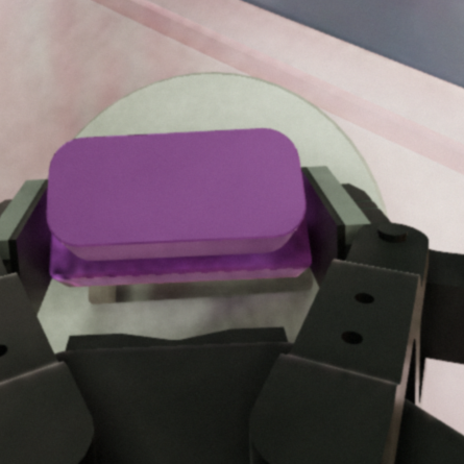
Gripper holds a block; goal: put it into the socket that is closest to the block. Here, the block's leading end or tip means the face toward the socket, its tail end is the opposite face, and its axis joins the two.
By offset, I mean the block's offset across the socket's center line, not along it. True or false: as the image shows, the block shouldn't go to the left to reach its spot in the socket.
True
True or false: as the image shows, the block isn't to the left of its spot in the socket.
False
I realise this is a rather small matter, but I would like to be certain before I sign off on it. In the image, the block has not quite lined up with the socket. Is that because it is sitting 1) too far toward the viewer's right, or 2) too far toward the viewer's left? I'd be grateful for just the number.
2
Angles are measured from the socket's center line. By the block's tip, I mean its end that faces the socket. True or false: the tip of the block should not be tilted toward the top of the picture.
True
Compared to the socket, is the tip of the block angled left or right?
Left.
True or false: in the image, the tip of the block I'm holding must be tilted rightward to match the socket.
True
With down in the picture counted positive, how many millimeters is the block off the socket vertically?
-1.9 mm
